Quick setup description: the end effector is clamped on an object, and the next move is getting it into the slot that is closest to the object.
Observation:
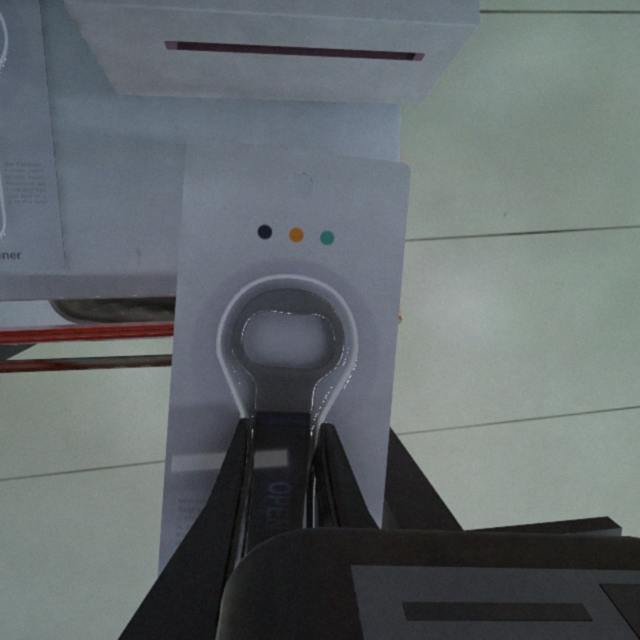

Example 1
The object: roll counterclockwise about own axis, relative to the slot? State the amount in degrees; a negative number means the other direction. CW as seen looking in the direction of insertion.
0.5

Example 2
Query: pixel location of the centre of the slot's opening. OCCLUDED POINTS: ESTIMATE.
[299, 51]

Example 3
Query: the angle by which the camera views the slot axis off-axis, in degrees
58.9 deg

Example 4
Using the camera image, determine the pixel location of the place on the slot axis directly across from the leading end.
[302, 148]

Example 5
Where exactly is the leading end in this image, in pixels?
[302, 151]

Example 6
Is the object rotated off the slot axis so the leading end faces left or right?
Right

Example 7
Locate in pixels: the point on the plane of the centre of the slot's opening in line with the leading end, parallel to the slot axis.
[299, 55]

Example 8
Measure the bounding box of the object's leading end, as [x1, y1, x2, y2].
[188, 137, 410, 163]

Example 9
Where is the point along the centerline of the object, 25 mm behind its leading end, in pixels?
[296, 229]

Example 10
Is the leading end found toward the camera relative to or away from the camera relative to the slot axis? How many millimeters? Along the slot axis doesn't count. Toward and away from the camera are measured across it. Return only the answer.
Away, 2.5 mm

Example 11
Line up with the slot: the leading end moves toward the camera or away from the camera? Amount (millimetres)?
Toward, 2.5 mm

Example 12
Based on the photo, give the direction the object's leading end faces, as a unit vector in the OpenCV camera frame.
[0.08, -1.00, -0.03]

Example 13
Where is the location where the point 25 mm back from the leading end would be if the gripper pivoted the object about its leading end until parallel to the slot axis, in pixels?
[305, 229]

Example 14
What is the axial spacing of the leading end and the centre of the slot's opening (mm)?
30.6 mm

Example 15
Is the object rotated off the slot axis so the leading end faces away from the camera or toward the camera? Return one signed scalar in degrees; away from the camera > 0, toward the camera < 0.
-2.4

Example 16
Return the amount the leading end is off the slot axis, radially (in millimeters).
2.5 mm
